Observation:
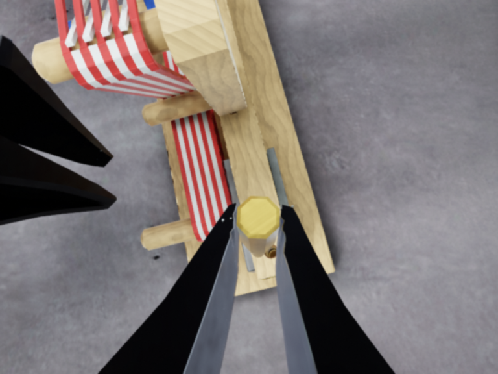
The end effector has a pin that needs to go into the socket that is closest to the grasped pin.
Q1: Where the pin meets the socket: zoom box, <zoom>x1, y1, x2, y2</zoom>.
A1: <zoom>210, 200, 310, 300</zoom>
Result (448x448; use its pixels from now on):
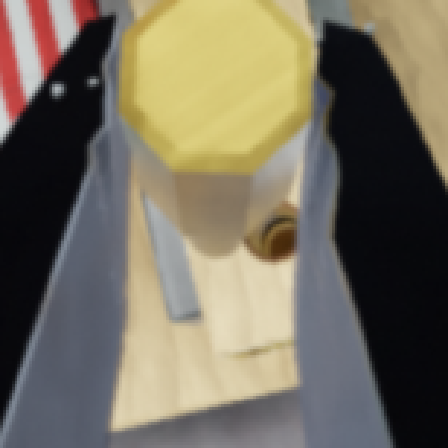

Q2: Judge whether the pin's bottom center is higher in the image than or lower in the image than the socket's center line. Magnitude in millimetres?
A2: Lower, 3 mm

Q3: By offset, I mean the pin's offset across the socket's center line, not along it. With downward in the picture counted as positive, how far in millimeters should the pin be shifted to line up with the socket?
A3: -3 mm

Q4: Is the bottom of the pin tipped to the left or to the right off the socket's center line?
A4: Left

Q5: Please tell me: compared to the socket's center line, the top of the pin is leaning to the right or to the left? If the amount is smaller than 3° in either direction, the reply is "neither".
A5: Right

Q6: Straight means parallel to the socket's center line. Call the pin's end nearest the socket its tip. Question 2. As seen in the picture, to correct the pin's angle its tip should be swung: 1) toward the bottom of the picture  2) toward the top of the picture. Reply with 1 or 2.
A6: 2
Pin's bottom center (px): (216, 229)
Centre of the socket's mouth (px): (273, 229)
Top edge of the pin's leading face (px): (216, 199)
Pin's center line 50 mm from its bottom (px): (216, 146)
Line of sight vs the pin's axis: 7°
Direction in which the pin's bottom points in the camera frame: [0.02, 0.28, 0.96]
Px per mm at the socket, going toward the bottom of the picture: 8.3

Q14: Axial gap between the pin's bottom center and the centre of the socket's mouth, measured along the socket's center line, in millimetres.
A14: Hard to tell when looking along the axis: probably 26 to 49 mm. A side view would settle it.
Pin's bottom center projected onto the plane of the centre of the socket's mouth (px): (245, 250)
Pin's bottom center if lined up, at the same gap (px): (250, 204)
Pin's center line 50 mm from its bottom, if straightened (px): (153, 183)
